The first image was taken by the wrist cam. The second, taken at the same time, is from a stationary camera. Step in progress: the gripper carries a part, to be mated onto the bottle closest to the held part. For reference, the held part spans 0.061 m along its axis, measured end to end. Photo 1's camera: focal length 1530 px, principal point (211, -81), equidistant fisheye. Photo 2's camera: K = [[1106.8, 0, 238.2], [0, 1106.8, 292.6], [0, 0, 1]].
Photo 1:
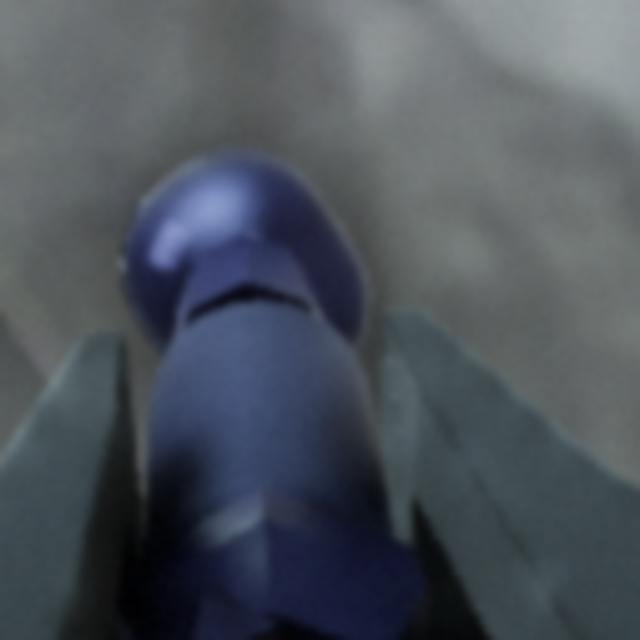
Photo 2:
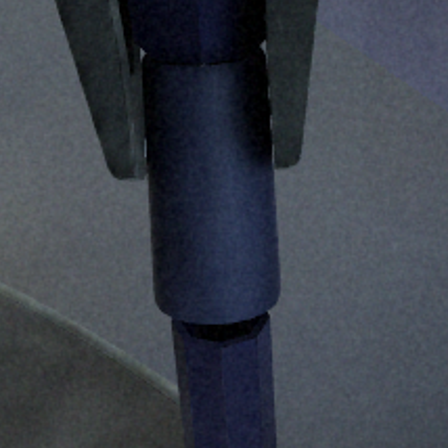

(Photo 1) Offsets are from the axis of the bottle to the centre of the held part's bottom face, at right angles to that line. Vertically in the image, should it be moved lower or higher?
Higher
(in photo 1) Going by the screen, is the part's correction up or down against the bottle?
The correction is up on the screen.
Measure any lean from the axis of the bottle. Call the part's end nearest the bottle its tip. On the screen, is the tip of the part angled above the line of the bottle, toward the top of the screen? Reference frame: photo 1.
Yes
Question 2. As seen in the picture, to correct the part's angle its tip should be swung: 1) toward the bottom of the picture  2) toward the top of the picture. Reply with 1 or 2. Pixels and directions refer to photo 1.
1
